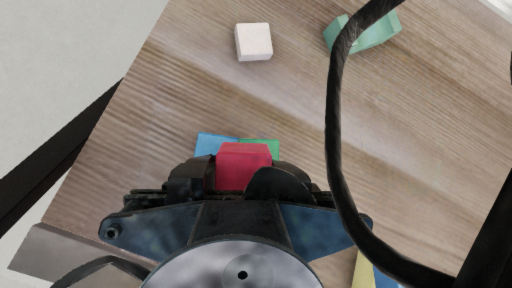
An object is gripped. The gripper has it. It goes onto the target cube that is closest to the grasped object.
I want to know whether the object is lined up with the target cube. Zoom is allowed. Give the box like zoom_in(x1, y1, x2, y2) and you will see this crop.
zoom_in(160, 90, 320, 250)
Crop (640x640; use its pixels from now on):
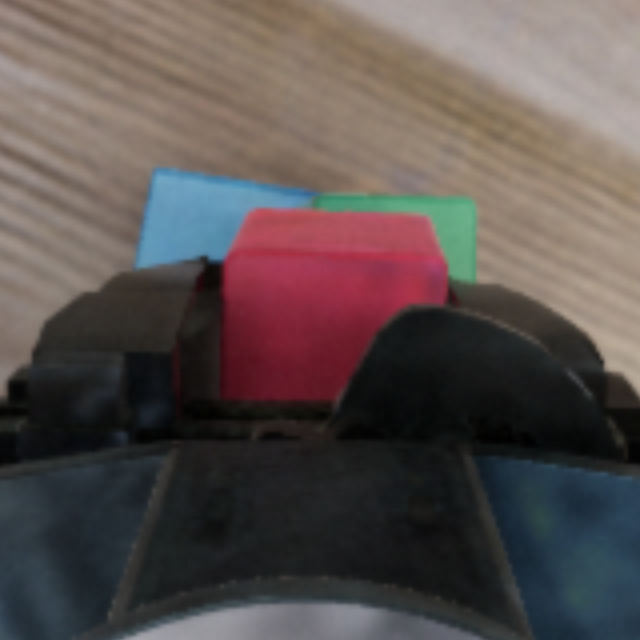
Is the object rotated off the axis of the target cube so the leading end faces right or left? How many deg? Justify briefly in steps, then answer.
Leading end at (333, 301)
20 mm back along its center line: (333, 340)
If it were straight, that would be at (355, 303)
The difference has a component of 21.0 px left
At about 6.96 px/mm, that's 21.0 / 6.96 = 3.0 mm
Its rear end leans asin(3.0 / 20) = 9° that way, so its leading end points right
Answer: 9 degrees right
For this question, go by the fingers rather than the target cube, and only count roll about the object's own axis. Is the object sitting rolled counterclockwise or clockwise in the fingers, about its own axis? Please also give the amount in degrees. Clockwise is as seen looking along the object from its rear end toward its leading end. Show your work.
Across its leading end, its midline runs from (240, 296) to (425, 306)
Square in the fingers, that would run from (240, 299) to (425, 303)
So it's rolled about 2° clockwise
Answer: 2 degrees clockwise
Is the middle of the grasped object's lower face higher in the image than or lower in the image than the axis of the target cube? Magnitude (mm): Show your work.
Leading end at (333, 301), target cube at (395, 279)
Gap along the axis ≈ 8.8 mm
Pushed straight on, it lands at (325, 300)
Its miss has a component of 21.3 px down in the image
Scale that way ≈ 5.88 px/mm
Offset = 21.3 / 5.88 = 3.6 mm
Answer: 3.6 mm lower
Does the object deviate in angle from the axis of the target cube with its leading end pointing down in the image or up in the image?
Up
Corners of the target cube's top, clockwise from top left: (310, 191), (478, 195), (479, 365), (309, 367)
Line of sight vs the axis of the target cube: 12 degrees
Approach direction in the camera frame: [-0.20, 0.07, 0.98]
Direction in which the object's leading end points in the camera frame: [-0.05, -0.19, 0.98]
